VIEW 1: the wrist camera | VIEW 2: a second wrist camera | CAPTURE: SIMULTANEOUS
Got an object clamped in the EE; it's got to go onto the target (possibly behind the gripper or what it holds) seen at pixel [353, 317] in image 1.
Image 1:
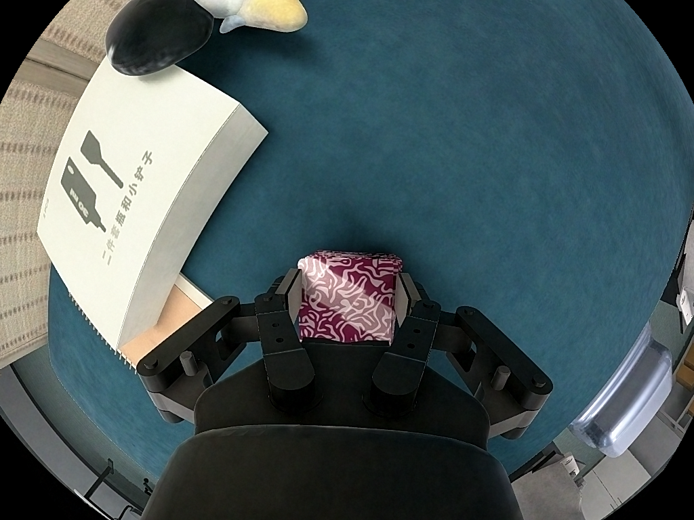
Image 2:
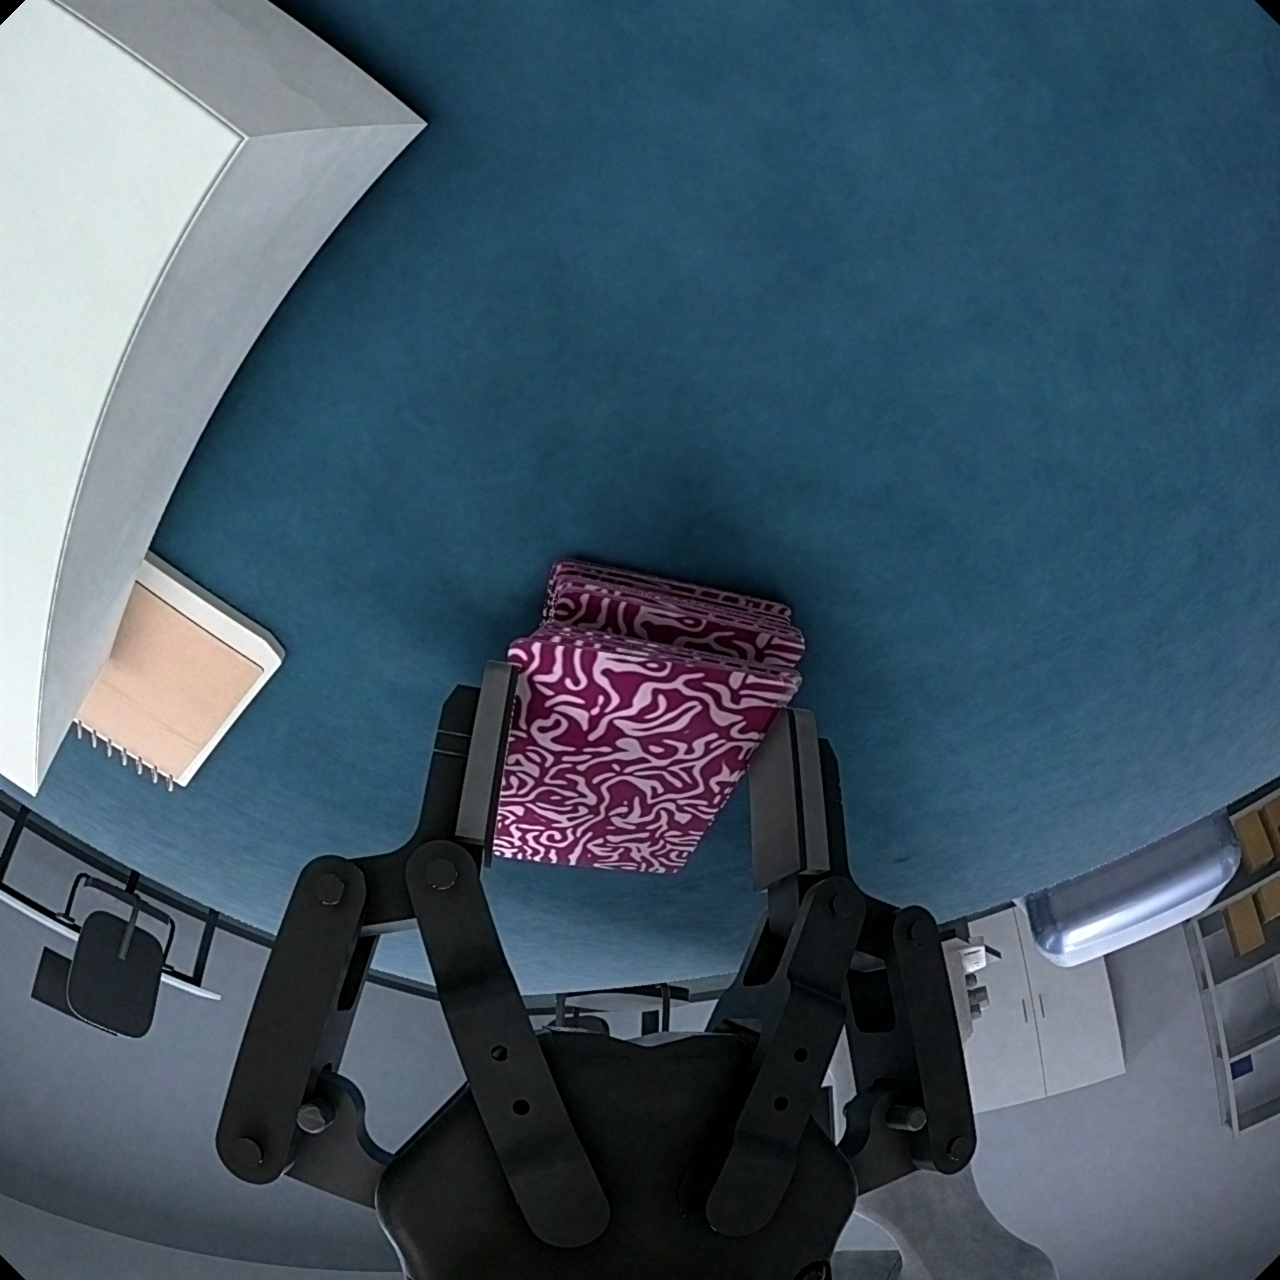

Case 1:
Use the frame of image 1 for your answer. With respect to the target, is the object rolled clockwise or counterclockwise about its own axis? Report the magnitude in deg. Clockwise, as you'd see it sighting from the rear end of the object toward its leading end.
counterclockwise, 0.9 degrees
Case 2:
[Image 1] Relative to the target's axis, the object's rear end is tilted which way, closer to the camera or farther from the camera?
closer
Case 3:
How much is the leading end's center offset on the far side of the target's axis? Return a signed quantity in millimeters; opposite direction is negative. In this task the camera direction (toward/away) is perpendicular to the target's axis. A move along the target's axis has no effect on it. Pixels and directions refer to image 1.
-1
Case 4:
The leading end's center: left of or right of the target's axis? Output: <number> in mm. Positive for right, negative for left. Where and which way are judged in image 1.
-3
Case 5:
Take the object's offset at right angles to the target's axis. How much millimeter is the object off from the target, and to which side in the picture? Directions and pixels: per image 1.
3 mm to the left
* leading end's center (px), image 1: [348, 326]
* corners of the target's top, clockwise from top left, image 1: [314, 251], [403, 258], [386, 371], [310, 365]
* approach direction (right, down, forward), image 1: [0.04, -0.20, 0.98]
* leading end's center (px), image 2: [624, 773]
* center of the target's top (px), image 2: [636, 727]
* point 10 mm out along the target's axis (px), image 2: [635, 759]
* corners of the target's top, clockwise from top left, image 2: [559, 586], [811, 643], [683, 811], [509, 784]
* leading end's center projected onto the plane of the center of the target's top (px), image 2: [626, 724]
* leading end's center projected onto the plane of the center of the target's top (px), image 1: [349, 316]
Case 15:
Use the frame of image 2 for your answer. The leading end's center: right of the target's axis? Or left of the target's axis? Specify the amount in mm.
left, 3 mm
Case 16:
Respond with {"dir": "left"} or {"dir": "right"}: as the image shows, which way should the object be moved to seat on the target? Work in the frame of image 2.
{"dir": "right"}
